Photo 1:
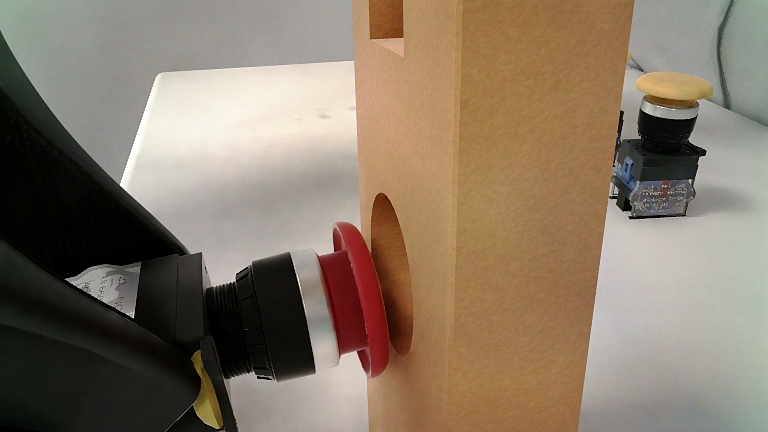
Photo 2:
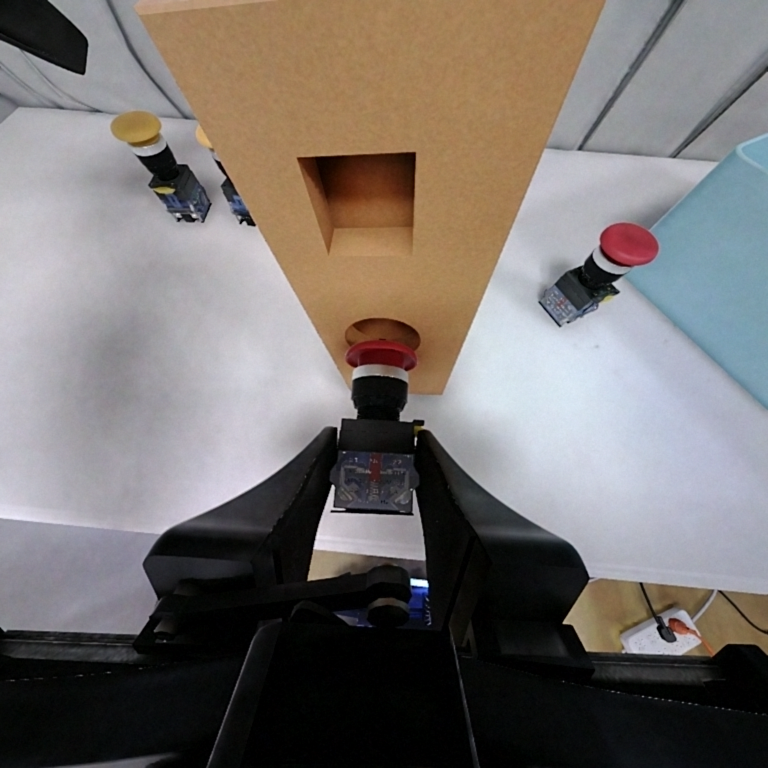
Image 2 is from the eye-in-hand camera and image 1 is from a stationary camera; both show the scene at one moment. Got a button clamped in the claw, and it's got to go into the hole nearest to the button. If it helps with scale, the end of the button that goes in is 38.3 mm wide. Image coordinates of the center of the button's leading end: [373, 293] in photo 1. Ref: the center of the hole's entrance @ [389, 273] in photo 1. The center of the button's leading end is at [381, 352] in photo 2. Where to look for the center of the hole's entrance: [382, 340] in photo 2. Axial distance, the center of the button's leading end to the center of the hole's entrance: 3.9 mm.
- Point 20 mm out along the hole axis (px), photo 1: [306, 285]
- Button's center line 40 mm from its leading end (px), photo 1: [206, 334]
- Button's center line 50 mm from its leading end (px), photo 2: [376, 448]
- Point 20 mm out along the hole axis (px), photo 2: [379, 376]
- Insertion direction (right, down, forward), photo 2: [0.07, -0.93, 0.37]
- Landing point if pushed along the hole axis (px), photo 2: [382, 345]
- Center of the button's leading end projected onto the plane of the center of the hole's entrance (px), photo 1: [389, 291]
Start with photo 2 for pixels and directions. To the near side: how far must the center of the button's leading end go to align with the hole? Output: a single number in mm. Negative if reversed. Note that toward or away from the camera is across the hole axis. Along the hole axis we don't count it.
5.2
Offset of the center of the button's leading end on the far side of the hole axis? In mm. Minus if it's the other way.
5.2
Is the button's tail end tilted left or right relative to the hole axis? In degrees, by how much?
Right, 1.2°
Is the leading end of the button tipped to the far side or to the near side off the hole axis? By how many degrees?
Near side, 5.4°
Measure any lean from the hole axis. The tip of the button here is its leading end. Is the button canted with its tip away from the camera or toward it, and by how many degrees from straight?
Tip toward the camera, 5.4°
